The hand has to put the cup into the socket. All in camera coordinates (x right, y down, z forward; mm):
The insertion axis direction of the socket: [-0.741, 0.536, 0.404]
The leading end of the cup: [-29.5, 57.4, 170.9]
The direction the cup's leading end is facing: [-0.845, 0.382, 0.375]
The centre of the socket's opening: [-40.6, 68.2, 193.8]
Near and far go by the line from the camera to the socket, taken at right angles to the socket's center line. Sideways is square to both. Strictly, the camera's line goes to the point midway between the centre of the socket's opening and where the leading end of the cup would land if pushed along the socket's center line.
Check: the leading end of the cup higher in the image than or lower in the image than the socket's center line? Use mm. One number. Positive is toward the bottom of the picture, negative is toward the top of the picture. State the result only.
0.9

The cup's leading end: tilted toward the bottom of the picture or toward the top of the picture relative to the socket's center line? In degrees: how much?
up, 10°

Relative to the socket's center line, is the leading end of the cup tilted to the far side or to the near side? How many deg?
near side, 4°

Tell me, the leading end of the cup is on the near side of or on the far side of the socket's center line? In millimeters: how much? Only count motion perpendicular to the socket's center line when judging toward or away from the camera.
near side, 14.8 mm
